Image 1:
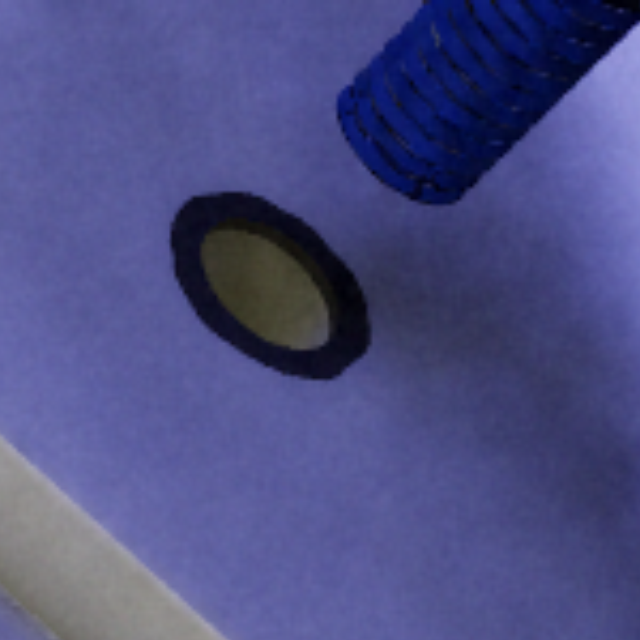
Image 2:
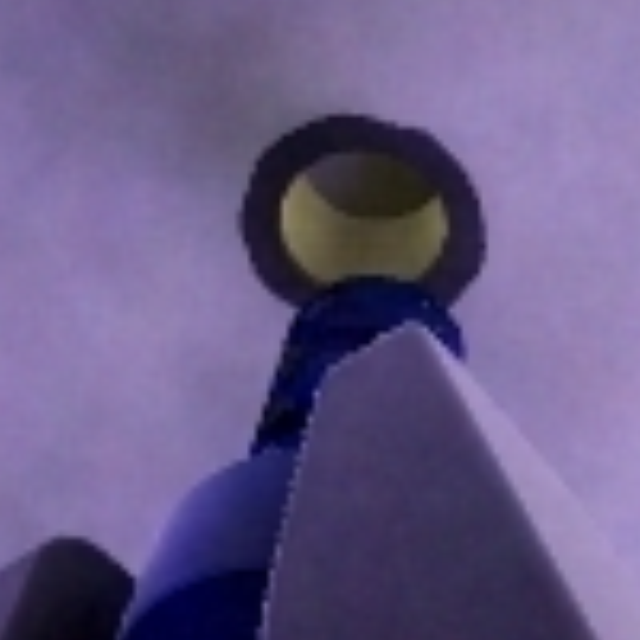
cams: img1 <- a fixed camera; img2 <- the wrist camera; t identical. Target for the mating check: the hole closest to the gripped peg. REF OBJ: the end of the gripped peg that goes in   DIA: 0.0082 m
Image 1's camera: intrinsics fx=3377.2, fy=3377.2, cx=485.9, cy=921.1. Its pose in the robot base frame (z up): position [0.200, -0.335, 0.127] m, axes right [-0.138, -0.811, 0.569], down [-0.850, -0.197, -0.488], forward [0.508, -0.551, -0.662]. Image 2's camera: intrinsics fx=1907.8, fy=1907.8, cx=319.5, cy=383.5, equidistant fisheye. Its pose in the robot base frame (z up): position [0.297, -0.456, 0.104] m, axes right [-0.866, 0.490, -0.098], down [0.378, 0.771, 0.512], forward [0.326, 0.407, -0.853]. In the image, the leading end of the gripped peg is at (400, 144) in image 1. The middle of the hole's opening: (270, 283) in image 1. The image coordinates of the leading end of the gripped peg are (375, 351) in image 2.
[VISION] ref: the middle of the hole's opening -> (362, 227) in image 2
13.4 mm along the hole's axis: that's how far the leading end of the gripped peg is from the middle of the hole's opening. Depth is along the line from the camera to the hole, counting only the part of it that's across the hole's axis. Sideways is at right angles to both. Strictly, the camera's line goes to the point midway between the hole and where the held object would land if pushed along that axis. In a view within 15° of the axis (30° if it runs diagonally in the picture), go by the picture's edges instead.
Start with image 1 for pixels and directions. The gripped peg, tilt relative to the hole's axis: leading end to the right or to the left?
left
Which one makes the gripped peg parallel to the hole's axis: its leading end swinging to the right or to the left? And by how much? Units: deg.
right, 3°
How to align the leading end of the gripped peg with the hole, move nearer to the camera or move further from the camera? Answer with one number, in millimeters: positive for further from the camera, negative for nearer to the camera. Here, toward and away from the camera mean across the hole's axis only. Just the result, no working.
+2
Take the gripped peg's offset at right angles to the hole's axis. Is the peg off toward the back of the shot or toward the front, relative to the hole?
Toward the front
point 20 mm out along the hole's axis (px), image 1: (478, 42)
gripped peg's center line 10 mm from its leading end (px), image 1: (522, 21)
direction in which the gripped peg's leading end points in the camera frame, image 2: [0.13, -0.46, 0.88]
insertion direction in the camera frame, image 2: [0.10, -0.51, 0.85]
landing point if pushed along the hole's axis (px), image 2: (394, 224)
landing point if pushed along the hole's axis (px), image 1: (264, 302)
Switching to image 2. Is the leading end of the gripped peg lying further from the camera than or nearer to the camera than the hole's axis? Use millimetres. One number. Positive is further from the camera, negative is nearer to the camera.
0
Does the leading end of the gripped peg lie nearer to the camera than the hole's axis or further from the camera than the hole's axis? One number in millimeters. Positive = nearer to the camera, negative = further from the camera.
0
